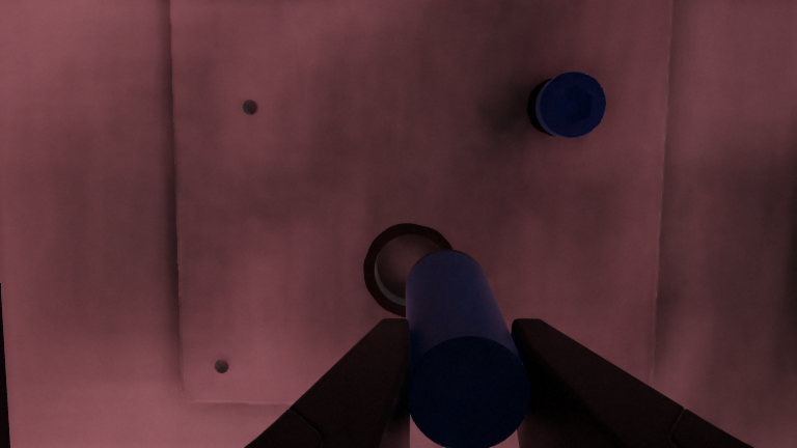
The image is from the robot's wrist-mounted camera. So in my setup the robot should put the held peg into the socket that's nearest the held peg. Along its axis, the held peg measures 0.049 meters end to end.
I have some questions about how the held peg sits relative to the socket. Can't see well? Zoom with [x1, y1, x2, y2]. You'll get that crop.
[300, 198, 550, 448]
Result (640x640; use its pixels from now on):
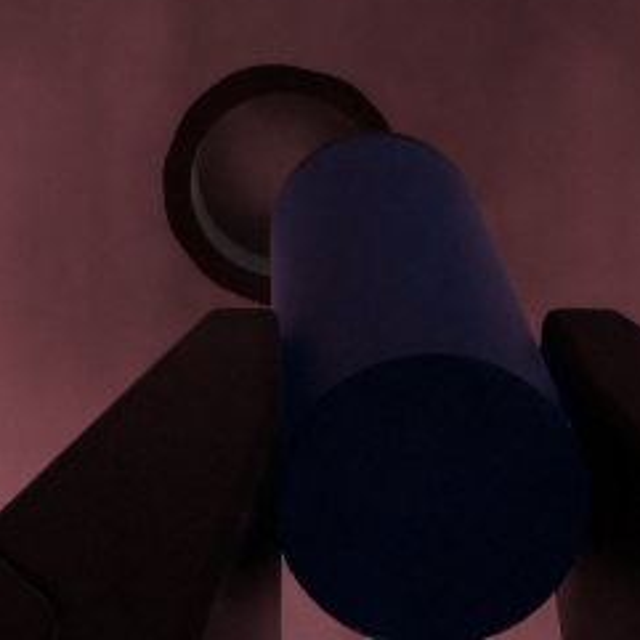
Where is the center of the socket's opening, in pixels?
(284, 187)
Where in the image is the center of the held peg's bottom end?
(374, 231)
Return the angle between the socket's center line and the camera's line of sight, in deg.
11 degrees
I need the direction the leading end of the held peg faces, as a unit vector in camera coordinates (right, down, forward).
[0.01, -0.19, 0.98]
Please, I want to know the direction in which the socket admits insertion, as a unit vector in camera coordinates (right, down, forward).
[0.05, -0.12, 0.99]
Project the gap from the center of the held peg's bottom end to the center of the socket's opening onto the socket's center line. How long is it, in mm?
Unclear from nearly end-on: about 10 to 28 mm. A side view would settle it.
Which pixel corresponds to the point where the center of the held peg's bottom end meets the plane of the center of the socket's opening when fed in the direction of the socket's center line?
(370, 174)
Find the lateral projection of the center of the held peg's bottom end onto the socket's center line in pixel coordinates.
(274, 245)
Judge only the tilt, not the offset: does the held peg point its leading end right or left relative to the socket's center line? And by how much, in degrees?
left, 2 degrees
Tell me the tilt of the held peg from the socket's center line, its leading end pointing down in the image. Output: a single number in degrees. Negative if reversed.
-4
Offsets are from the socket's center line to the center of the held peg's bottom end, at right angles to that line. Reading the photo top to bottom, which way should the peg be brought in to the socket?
Toward the bottom
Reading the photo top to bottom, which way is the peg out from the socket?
Toward the top
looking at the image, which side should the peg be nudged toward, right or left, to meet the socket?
left
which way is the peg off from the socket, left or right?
right
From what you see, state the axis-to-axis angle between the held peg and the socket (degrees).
5 degrees
